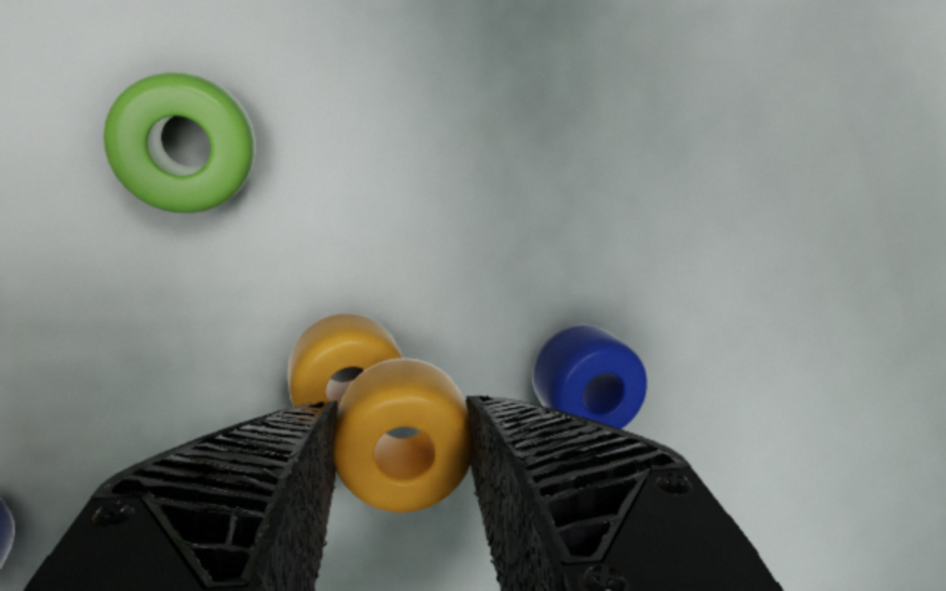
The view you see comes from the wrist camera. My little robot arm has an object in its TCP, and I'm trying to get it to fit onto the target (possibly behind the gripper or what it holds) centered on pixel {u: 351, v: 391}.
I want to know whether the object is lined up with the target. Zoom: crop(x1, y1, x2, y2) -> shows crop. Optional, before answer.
crop(240, 281, 550, 591)
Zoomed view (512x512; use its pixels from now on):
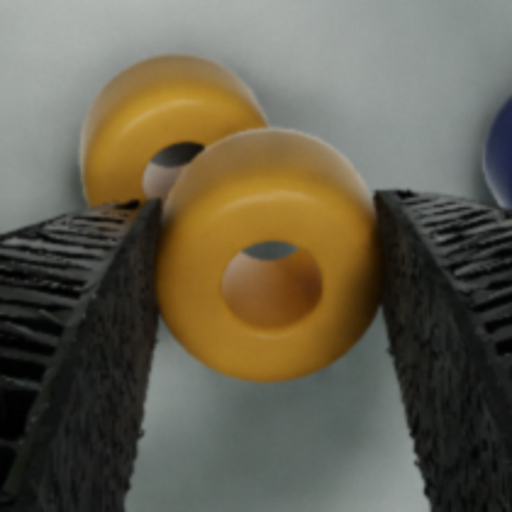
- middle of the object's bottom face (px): (269, 218)
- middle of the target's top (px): (185, 182)
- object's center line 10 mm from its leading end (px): (270, 253)
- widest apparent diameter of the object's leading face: 200 px
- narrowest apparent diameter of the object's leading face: 181 px
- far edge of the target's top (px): (211, 259)
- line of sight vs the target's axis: 25°
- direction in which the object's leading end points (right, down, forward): [-0.12, -0.26, 0.96]
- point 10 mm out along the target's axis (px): (193, 213)
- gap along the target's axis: 11.7 mm
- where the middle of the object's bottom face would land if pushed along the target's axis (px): (254, 182)
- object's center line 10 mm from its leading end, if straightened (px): (283, 254)
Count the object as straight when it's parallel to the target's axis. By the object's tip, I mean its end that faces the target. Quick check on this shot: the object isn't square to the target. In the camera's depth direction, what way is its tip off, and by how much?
Away from the camera, 4°
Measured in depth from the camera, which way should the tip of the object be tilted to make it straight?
Toward the camera
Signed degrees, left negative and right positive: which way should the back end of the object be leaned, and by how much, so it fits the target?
+8°
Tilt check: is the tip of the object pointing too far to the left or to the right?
right
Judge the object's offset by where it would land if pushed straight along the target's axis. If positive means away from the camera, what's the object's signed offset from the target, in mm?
+3.6 mm
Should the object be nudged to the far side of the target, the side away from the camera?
No
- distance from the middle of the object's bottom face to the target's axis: 9.9 mm
